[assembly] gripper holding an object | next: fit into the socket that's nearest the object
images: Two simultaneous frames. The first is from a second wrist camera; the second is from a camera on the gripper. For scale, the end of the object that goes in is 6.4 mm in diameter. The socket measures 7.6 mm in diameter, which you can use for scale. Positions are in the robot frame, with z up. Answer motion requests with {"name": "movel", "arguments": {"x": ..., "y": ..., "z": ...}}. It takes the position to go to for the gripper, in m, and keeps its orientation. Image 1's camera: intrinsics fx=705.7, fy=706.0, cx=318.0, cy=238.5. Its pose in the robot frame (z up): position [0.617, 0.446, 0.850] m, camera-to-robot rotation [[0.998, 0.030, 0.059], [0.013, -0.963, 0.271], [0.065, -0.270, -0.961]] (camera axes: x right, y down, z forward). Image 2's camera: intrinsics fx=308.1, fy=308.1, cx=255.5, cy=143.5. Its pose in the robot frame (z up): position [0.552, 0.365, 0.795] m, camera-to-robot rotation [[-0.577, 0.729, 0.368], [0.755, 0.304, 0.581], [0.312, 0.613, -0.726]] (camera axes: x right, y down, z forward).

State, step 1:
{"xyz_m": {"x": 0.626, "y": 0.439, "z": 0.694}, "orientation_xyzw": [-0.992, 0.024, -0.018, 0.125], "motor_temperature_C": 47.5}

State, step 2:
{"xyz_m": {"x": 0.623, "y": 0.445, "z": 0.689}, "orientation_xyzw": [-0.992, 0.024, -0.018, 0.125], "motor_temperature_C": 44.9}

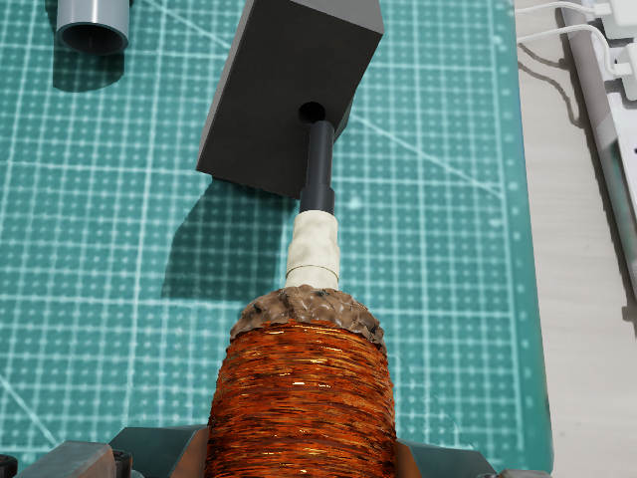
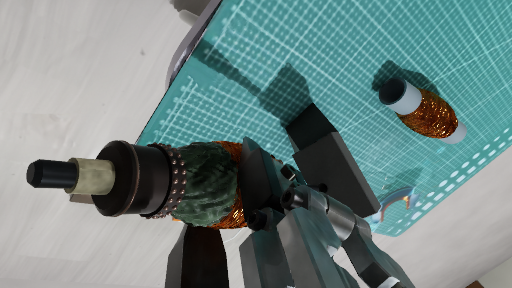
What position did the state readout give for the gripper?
{"x": 0.623, "y": 0.445, "z": 0.689}
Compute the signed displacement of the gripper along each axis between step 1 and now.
{"x": -0.003, "y": 0.006, "z": -0.005}
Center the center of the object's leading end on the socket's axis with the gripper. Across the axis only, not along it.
{"name": "movel", "arguments": {"x": 0.620, "y": 0.446, "z": 0.691}}
